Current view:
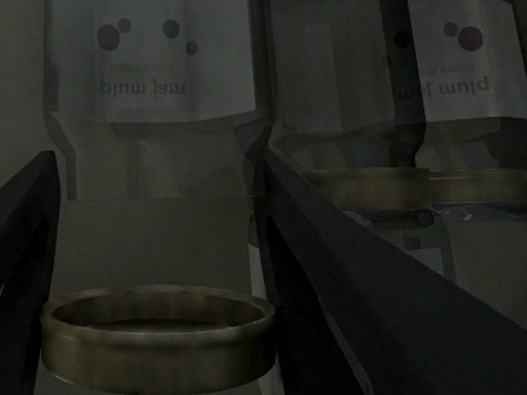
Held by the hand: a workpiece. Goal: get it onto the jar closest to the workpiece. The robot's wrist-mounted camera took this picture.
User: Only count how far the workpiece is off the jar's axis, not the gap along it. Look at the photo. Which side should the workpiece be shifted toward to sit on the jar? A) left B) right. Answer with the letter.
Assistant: B
